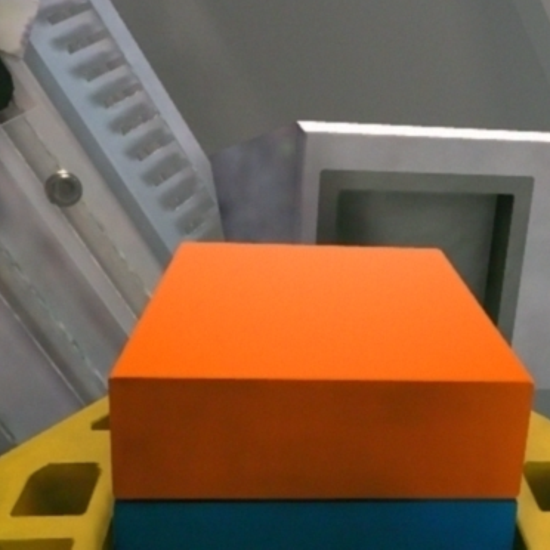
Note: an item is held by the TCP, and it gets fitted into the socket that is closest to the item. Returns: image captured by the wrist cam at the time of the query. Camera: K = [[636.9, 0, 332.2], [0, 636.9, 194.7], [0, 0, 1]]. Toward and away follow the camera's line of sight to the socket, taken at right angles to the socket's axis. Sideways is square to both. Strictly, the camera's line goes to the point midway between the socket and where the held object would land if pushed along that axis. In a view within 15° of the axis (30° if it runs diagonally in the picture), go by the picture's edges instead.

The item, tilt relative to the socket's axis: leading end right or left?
right
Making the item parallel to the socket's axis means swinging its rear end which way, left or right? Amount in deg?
right, 4°
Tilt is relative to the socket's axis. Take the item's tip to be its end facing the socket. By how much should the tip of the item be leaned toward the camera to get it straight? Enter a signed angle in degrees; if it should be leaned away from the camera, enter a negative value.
2°
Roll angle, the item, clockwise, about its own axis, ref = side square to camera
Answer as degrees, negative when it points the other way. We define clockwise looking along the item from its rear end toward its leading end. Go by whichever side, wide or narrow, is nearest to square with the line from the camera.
5
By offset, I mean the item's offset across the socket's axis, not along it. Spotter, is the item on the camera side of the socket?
Yes
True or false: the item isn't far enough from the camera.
True
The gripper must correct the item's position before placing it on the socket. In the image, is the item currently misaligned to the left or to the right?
To the left
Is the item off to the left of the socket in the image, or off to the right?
It's off to the left.
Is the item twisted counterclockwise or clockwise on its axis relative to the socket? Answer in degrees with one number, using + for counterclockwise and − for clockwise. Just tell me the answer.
1
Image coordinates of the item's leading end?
[307, 362]
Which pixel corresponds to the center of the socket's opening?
[420, 277]
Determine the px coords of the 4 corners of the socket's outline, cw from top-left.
[338, 188], [514, 194], [493, 357], [326, 359]
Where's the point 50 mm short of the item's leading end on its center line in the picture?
[316, 528]
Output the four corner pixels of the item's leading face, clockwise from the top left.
[180, 240], [441, 247], [420, 470], [182, 470]
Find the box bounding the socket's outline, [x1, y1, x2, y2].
[326, 188, 514, 359]
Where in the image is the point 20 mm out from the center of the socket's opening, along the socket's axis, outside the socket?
[439, 302]
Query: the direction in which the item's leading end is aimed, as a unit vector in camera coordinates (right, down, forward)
[-0.06, -0.24, 0.97]
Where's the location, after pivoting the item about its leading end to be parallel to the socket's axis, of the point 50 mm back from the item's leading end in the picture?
[344, 527]
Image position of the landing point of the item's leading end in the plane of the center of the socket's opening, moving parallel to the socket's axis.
[287, 272]
